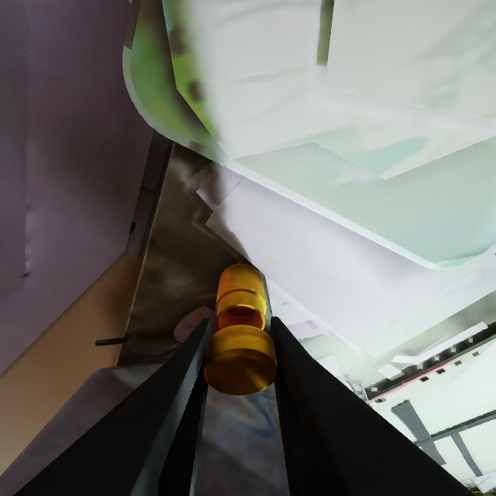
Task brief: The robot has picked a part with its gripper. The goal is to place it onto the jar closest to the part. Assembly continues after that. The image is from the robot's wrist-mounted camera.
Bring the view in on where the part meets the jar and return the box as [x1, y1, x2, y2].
[160, 240, 300, 380]
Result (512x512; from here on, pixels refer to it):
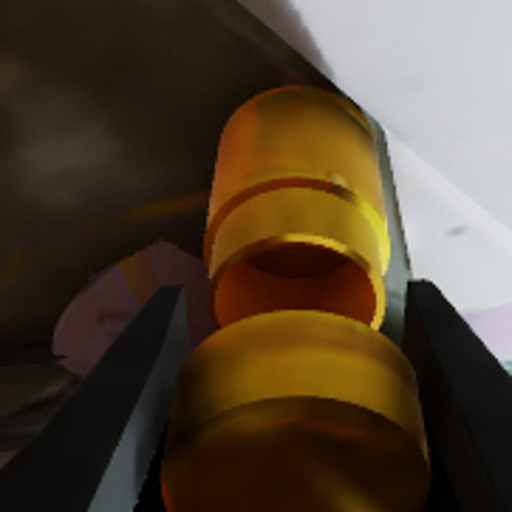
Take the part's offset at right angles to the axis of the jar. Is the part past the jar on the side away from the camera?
No
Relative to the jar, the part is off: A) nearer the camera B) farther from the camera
A
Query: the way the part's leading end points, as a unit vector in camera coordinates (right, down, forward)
[-0.03, -0.45, 0.89]
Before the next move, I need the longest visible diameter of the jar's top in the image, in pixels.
179
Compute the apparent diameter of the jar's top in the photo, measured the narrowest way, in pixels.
134
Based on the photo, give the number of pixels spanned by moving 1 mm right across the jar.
7.3
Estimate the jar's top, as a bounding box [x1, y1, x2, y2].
[206, 234, 384, 369]
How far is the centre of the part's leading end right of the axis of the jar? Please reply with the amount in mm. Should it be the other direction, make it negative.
0.2
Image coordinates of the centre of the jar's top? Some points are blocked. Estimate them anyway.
(295, 305)
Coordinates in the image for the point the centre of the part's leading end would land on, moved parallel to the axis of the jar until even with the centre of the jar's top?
(297, 291)
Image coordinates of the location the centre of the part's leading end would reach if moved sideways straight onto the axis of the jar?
(294, 415)
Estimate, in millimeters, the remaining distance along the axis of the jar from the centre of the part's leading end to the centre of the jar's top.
17.4 mm
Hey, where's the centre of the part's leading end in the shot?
(296, 401)
